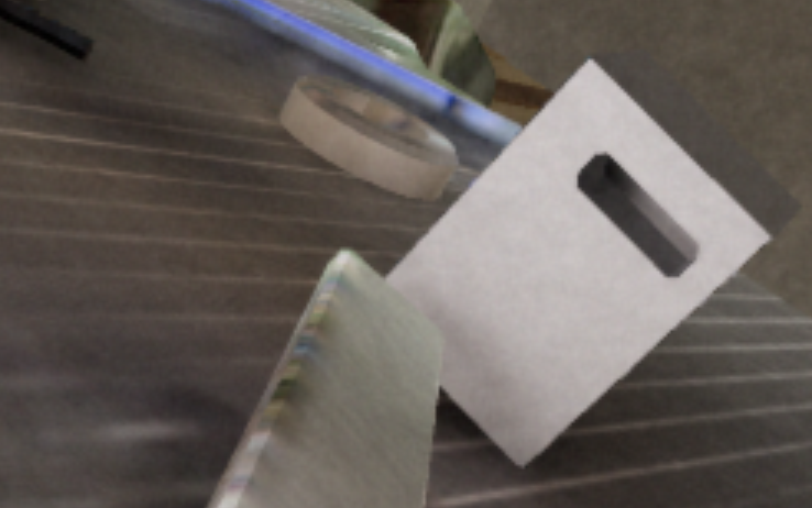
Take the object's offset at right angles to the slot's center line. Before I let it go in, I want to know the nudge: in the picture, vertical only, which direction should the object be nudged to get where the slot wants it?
Up

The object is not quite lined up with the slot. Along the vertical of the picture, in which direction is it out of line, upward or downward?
Downward

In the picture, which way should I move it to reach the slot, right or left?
right

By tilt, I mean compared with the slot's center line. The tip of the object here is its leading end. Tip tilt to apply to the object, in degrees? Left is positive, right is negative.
-14°

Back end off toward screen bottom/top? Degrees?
Toward screen bottom, 4°
